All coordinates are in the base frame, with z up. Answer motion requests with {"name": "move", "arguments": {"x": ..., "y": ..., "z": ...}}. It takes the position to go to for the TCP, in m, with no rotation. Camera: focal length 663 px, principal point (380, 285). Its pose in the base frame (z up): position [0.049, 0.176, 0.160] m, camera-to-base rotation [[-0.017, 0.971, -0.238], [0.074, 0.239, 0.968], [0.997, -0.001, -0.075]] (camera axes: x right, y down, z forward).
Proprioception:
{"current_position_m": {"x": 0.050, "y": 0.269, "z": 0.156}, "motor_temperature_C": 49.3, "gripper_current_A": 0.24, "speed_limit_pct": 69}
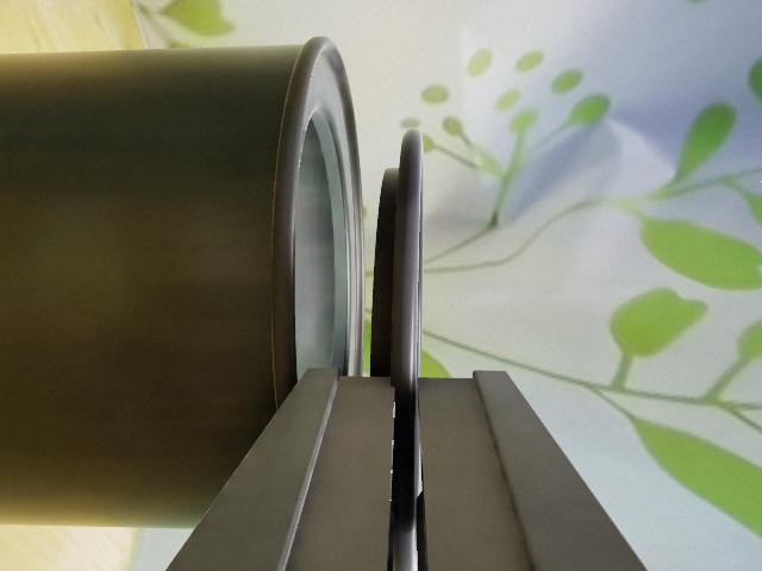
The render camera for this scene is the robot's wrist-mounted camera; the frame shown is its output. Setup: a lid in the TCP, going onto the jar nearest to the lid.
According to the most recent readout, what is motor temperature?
49.3 C
